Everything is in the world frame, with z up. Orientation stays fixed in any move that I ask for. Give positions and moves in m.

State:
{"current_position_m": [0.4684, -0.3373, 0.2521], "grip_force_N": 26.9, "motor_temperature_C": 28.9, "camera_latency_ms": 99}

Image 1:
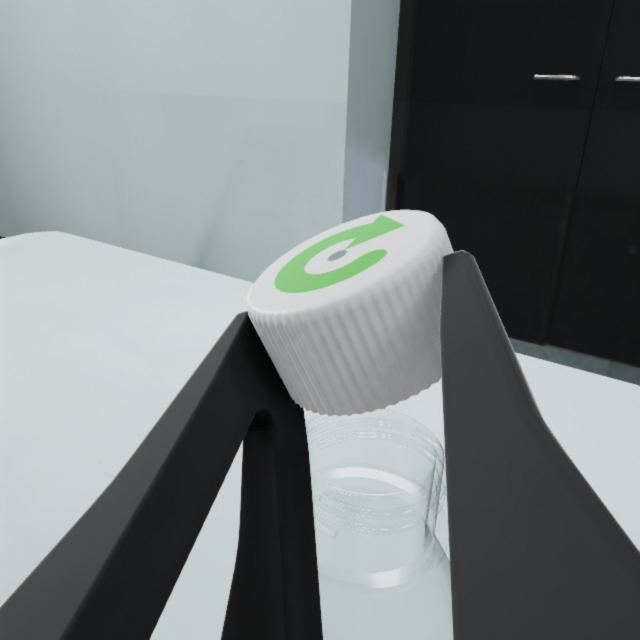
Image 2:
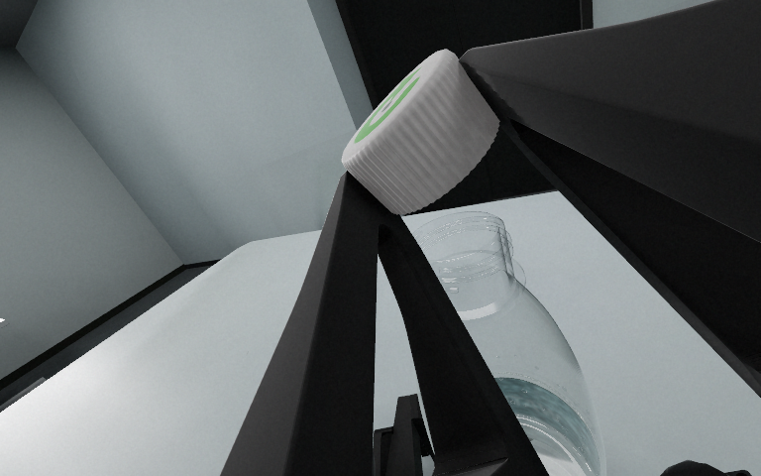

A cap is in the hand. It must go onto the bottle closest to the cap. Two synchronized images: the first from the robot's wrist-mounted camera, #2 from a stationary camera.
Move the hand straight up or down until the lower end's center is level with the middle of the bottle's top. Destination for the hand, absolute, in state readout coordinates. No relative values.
[0.4684, -0.3373, 0.2315]
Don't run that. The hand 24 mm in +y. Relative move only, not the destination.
[0.0000, 0.0240, 0.0000]
